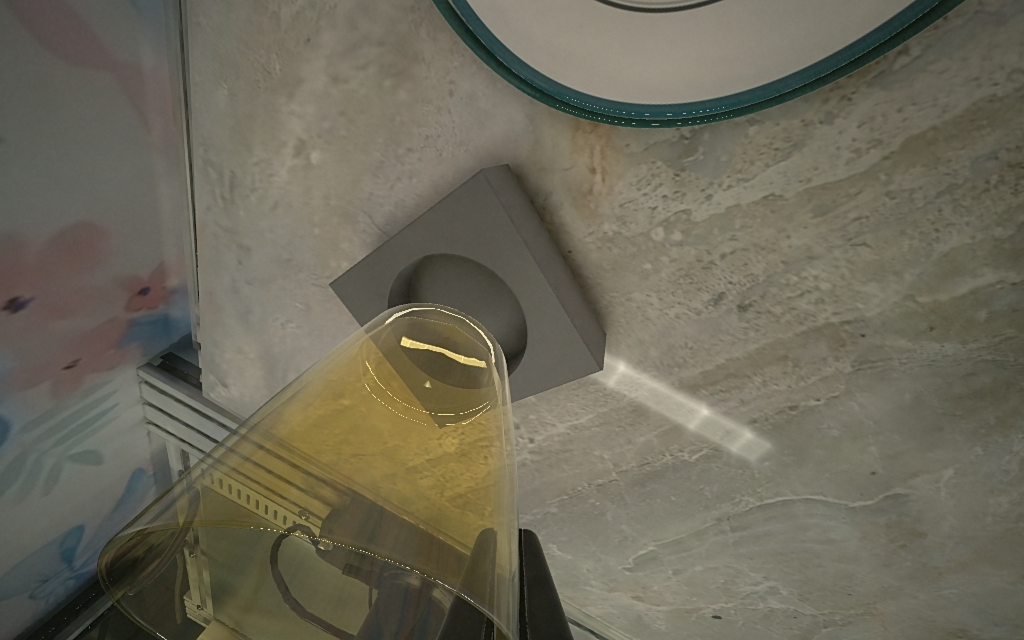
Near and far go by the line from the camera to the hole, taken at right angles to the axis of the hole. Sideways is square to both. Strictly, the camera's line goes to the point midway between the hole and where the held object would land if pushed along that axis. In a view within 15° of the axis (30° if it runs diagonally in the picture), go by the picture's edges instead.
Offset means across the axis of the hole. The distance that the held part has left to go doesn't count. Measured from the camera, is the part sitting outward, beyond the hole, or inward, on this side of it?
Outward
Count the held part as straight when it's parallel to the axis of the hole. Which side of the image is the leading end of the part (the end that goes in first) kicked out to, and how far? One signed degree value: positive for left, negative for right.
11°
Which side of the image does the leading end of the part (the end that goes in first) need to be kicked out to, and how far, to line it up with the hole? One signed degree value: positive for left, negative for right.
-11°
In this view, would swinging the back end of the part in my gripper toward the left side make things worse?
No
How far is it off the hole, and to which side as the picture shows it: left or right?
4.7 mm to the right
